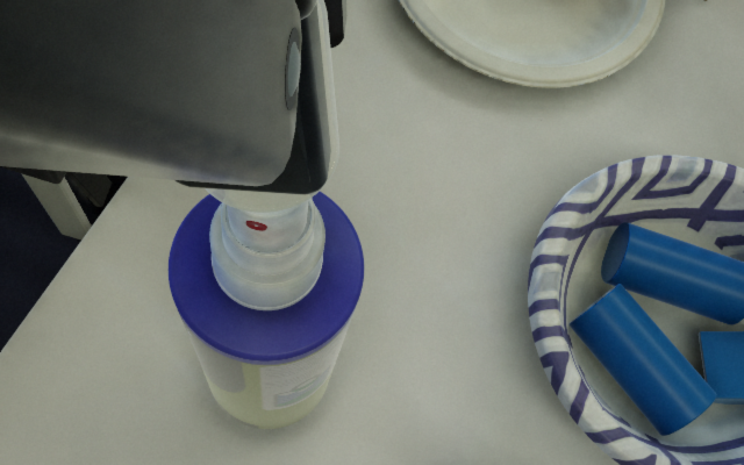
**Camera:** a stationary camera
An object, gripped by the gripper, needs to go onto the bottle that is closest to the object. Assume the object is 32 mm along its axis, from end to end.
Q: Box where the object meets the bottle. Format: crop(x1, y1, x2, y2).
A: crop(100, 0, 430, 330)
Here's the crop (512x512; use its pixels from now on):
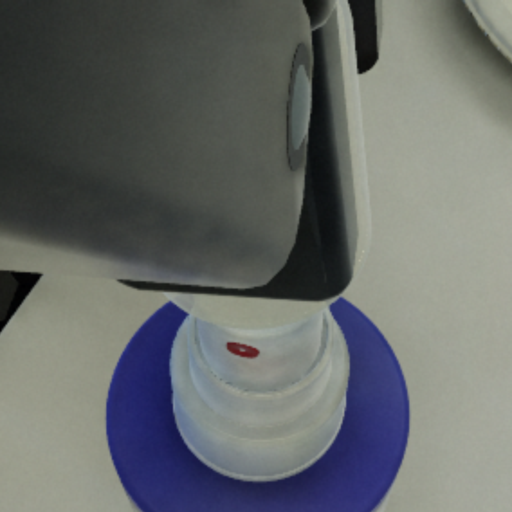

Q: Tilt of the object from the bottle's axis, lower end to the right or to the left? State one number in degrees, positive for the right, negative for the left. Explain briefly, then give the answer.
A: Lower end at [257, 230]
10 mm back along its center line: [248, 174]
If it were straight, that would be at [257, 184]
The difference has a component of 8.7 px to the left
At about 10.12 px/mm, that's 8.7 / 10.12 = 0.9 mm
Its tail end leans asin(0.9 / 10) = 5° that way, so its lower end points to the right
Answer: 5

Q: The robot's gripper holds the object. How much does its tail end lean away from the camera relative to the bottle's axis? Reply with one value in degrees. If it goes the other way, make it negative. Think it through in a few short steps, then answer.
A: Lower end at [257, 230]
10 mm back along its center line: [248, 174]
If it were straight, that would be at [257, 184]
The difference has a component of 10.2 px further from the camera
At about 8.8 px/mm, that's 10.2 / 8.8 = 1.2 mm
Its tail end leans asin(1.2 / 10) = 7° that way, so its lower end points nearer to the camera
Answer: 7

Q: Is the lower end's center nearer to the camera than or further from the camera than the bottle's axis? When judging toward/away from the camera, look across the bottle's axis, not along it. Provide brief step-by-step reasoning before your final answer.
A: Lower end at [257, 230], bottle at [259, 276]
Gap along the axis ≈ 24.7 mm
Pushed straight on, it lands at [258, 321]
Its miss has a component of 44.9 px nearer to the camera
Scale that way ≈ 7.17 px/mm
Offset = 44.9 / 7.17 = 6.3 mm
Answer: nearer
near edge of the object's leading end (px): [256, 330]
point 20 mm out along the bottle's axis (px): [259, 200]
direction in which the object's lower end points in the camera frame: [-0.03, 0.47, 0.88]
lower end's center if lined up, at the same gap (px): [259, 179]
